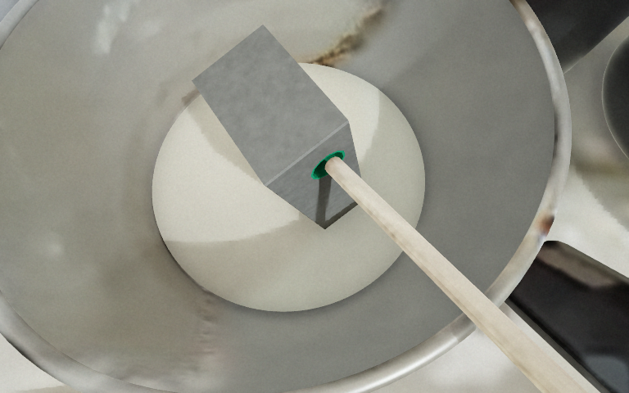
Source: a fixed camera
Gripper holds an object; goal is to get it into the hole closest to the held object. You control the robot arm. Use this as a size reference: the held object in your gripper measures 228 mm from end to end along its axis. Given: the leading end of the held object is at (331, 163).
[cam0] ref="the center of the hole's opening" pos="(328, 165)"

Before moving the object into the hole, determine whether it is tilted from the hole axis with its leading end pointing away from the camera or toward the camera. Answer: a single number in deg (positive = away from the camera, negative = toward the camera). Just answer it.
+14

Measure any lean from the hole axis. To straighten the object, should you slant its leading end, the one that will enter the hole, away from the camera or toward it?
toward

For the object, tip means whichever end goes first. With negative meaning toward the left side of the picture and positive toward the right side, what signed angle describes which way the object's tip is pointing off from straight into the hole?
-5°

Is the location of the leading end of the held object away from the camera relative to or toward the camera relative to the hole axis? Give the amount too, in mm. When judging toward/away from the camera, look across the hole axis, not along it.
toward, 3.8 mm

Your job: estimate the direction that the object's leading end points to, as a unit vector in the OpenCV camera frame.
[-0.55, -0.63, 0.54]

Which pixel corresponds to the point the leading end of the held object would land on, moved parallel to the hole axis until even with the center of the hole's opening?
(328, 159)

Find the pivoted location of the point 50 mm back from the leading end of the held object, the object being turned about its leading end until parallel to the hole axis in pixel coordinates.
(462, 325)
